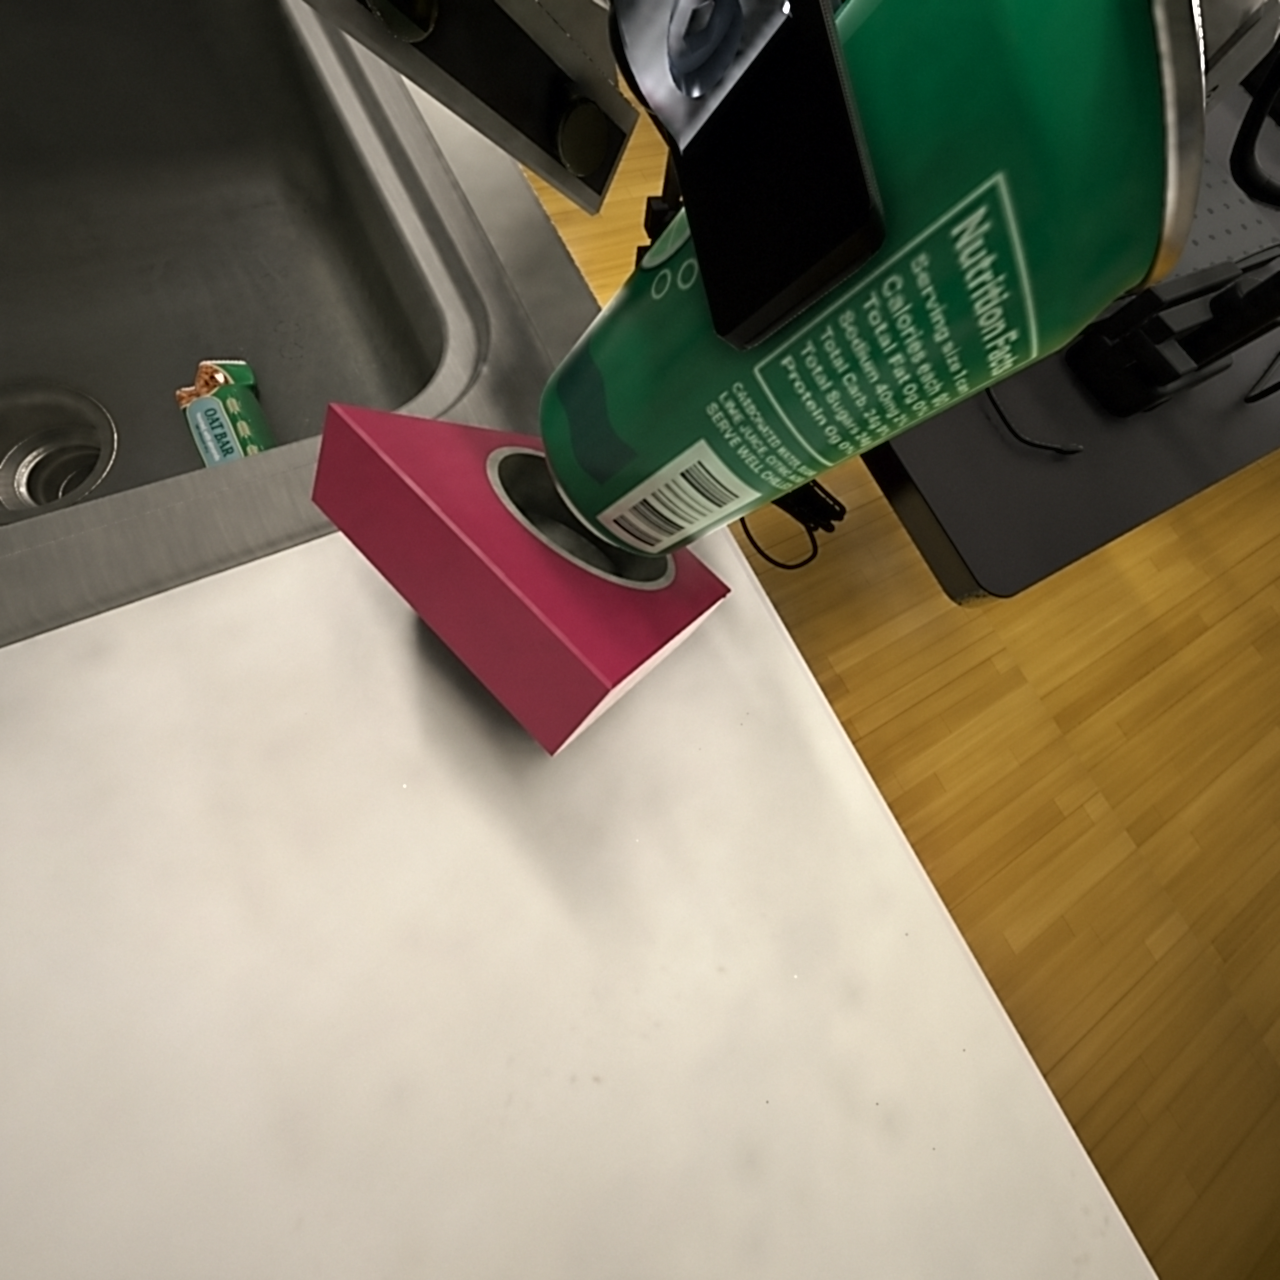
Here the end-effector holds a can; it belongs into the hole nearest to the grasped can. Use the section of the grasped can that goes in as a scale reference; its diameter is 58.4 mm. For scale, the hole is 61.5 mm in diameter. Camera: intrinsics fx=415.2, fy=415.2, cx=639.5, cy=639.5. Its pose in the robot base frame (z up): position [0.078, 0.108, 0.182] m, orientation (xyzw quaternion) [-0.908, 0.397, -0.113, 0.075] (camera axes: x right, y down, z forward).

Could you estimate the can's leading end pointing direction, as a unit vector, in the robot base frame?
[-0.45, 0.37, -0.82]
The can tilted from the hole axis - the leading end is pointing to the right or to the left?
left
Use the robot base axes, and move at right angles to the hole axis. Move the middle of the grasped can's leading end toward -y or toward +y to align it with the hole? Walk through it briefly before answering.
Move to the right ≈ 0.9 mm, along [0.25, -0.94, -0.24]
Move further from the camera ≈ 0.3 mm, along [0.68, 0.35, -0.64]
y: 0.9 × -0.94 + 0.3 × 0.35 = -0.7 mm
Answer: -y
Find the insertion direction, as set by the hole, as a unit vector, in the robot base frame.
[-0.68, 0.00, -0.73]
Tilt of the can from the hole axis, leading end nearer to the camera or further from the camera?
further
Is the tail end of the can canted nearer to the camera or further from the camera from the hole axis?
nearer
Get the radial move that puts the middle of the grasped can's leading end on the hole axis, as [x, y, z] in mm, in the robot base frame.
[0.5, -0.7, -0.4]
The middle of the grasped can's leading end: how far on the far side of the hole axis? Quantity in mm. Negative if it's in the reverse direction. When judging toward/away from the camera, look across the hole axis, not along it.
-0.3
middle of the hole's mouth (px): (591, 514)
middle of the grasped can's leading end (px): (611, 476)
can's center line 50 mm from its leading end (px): (754, 359)
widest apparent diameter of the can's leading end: 172 px
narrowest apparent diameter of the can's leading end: 97 px
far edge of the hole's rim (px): (606, 488)
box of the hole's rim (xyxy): [497, 453, 667, 582]
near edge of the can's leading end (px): (574, 518)
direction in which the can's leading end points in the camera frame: [-0.68, 0.25, 0.69]
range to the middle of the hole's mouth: 14.2 cm
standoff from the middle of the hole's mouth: 14.1 mm
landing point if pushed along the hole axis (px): (588, 513)
